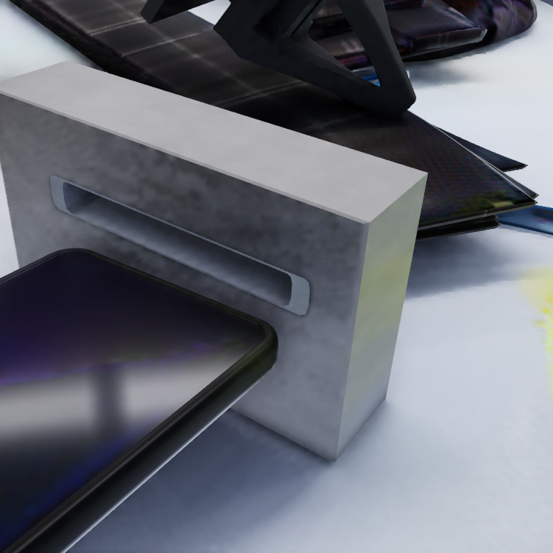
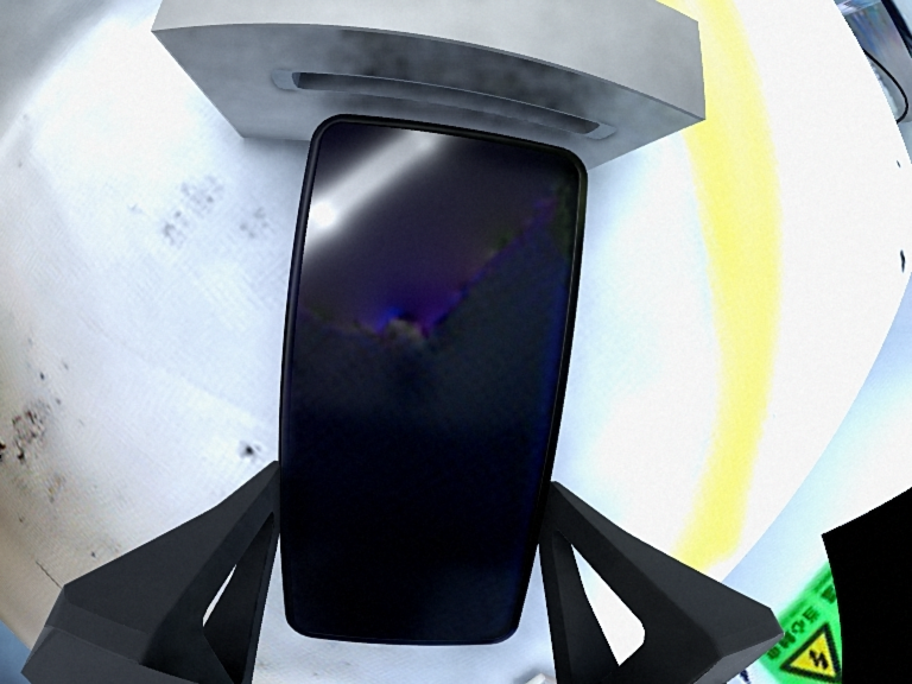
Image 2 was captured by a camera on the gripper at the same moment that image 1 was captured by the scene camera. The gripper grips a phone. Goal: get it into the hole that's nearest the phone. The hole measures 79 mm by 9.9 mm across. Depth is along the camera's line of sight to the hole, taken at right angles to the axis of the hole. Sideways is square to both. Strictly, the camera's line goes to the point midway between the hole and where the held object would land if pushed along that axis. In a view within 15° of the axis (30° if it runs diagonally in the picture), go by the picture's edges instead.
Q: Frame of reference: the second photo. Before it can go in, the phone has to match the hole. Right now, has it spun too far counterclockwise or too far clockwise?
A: counterclockwise

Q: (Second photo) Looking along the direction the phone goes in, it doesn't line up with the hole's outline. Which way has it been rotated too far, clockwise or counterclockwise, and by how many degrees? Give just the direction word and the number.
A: counterclockwise 4

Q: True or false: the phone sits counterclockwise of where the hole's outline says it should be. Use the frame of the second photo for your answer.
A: True.

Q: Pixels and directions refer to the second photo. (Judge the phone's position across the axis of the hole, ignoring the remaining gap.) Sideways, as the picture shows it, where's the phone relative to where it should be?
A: Too far right

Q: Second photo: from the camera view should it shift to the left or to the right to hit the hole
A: to the left

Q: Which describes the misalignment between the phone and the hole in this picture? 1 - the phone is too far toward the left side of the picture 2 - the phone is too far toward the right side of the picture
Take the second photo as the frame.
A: 2

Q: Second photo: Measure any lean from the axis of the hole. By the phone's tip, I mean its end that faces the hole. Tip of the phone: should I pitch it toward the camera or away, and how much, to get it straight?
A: Toward, 2°

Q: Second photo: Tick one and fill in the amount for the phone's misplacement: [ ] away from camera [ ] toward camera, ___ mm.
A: Away from camera, 14.2 mm

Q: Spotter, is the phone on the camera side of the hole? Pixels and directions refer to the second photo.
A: No

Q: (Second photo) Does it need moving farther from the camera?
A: No.
